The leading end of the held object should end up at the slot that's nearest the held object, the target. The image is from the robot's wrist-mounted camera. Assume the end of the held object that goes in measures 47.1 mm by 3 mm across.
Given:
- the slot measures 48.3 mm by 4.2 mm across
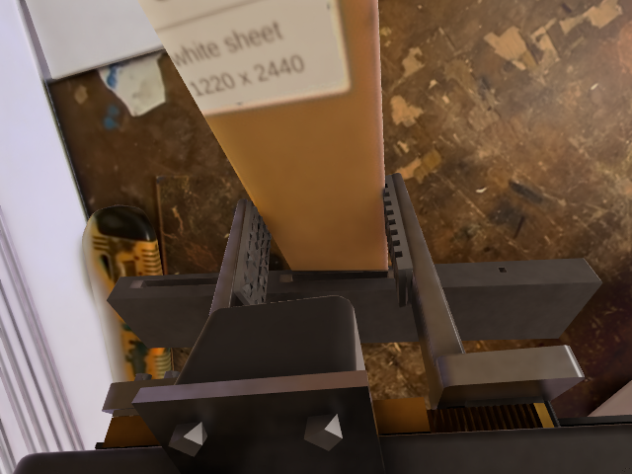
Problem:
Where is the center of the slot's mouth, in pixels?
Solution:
[339, 276]
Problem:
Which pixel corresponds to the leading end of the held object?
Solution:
[338, 268]
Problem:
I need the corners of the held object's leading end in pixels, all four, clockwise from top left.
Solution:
[293, 266], [388, 265], [388, 270], [292, 271]
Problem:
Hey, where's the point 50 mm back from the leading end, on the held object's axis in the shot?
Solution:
[319, 203]
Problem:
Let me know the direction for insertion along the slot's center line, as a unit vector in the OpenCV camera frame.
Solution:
[0.08, 0.73, 0.68]
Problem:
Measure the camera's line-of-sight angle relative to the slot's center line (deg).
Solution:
39.8°
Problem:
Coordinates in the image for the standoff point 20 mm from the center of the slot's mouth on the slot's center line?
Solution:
[337, 248]
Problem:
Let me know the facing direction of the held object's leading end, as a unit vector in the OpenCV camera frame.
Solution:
[0.20, 0.55, 0.81]
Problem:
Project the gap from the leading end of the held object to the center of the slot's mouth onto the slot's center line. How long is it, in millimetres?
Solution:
6 mm
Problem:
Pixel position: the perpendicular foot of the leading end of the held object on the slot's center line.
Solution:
[338, 268]
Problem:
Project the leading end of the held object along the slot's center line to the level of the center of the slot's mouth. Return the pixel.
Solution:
[339, 276]
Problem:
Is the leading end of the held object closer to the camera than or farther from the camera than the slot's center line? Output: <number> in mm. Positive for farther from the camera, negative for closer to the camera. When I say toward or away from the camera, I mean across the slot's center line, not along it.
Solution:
0
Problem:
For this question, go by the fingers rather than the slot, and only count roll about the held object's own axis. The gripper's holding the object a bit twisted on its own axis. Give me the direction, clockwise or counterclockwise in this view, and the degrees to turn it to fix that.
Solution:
Counterclockwise, 7.5°
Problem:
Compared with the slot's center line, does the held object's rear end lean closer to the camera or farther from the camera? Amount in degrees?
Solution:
Closer, 12.8°
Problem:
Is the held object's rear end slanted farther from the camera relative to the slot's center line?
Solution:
No
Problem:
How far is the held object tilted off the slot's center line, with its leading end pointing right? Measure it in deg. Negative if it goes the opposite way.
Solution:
6.7
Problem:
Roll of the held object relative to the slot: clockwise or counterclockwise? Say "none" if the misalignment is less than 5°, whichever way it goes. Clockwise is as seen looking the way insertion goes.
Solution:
Clockwise
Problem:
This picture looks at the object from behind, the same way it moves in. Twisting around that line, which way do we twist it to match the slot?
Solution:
Counterclockwise.
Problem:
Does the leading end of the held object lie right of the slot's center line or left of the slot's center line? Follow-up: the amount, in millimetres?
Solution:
0 mm
